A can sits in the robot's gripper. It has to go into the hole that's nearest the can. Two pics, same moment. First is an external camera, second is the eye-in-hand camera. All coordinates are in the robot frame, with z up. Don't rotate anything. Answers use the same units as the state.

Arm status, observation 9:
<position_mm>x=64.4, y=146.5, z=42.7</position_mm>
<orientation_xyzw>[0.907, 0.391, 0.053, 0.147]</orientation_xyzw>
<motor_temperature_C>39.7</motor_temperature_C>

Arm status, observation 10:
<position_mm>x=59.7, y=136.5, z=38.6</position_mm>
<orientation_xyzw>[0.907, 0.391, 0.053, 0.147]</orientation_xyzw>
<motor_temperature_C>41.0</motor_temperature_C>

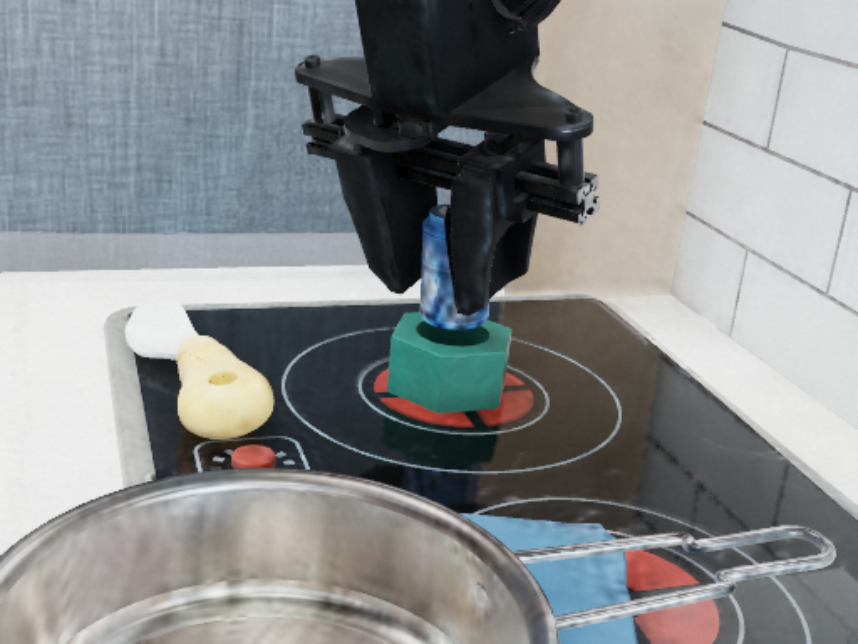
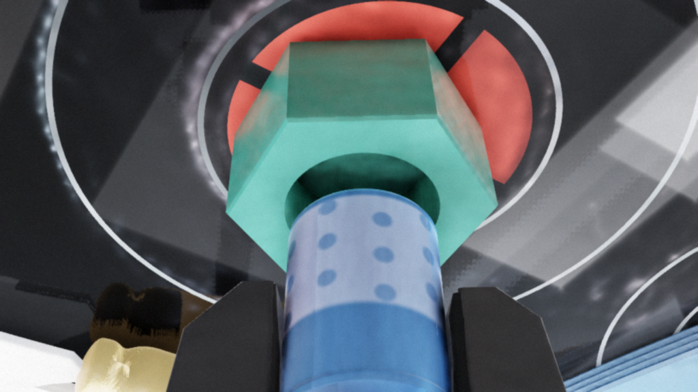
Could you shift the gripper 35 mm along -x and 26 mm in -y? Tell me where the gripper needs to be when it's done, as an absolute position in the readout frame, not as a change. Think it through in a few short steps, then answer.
Now at x=59.7, y=136.5, z=38.6
Move by x=-35.0, y=-26.0, z=0.0
x: 59.7 - 35.0 = 24.7
y: 136.5 - 26.0 = 110.5
z: 38.6 + 0.0 = 38.6
=> x=24.7, y=110.5, z=38.6
